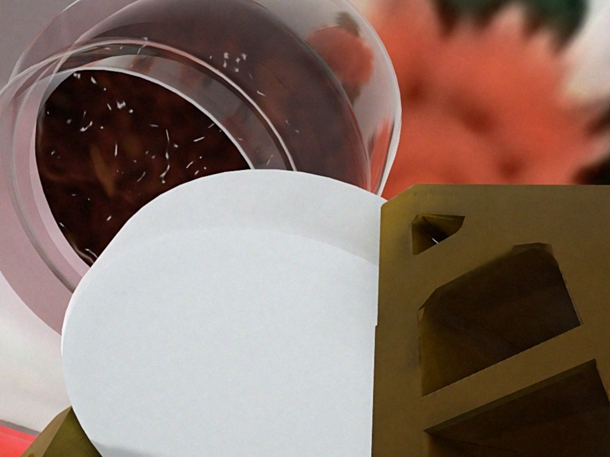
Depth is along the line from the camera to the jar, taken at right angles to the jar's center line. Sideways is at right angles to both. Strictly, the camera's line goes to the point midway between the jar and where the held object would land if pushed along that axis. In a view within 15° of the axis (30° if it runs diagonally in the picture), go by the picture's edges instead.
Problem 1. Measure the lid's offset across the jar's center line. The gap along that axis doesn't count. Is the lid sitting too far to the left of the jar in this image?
No
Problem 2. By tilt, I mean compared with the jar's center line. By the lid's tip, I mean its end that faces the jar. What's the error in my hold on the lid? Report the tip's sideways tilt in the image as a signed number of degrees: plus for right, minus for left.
-6°
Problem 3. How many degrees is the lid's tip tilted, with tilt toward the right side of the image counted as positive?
-6°
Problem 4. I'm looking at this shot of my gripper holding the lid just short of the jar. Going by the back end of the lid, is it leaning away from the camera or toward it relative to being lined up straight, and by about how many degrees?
Away from the camera, 2°
